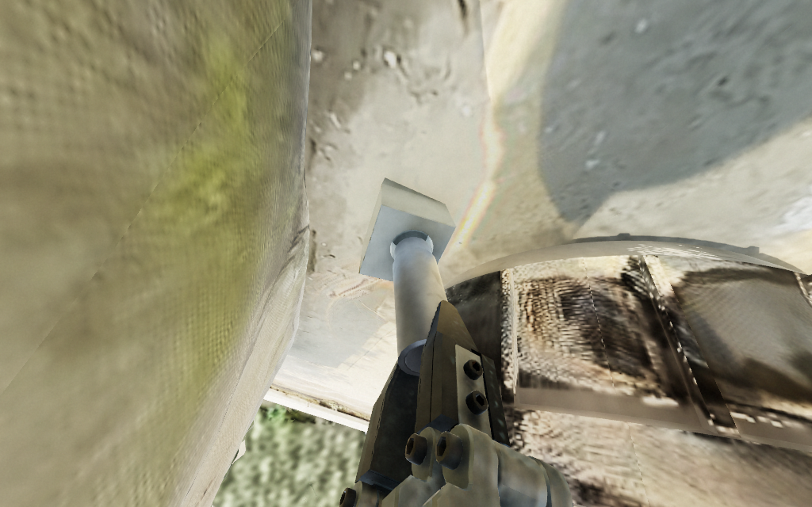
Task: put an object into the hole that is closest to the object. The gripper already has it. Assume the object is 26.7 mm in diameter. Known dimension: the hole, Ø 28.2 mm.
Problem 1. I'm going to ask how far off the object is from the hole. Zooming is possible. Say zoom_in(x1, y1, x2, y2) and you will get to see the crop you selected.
zoom_in(330, 200, 490, 360)
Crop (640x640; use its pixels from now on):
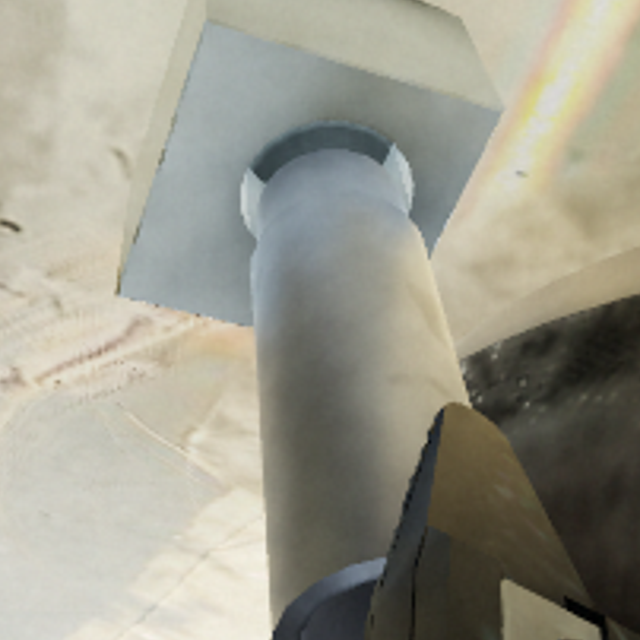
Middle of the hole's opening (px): (327, 197)
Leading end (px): (329, 211)
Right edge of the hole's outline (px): (413, 183)
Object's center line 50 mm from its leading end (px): (367, 437)
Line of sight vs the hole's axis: 33°
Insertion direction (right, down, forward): [-0.07, -0.55, 0.84]
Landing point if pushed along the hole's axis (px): (329, 207)
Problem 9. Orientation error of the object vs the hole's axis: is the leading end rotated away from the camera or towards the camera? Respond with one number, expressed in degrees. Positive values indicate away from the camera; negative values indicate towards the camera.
-1
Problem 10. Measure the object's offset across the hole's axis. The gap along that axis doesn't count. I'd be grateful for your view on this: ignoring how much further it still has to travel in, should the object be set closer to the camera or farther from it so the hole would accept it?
closer
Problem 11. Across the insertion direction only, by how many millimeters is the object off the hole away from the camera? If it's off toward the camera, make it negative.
+2.1 mm
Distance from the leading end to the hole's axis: 2.1 mm
